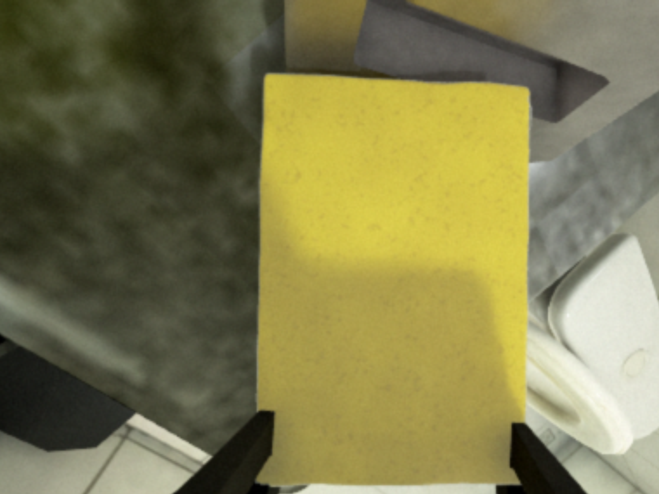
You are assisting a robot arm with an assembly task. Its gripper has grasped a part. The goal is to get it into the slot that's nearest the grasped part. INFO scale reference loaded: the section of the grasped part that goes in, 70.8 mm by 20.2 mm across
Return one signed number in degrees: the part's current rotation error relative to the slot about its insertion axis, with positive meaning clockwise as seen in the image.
-17
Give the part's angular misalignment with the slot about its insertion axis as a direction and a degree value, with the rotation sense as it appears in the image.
anticlockwise 17 deg
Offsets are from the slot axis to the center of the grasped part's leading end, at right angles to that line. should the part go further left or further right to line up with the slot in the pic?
further right
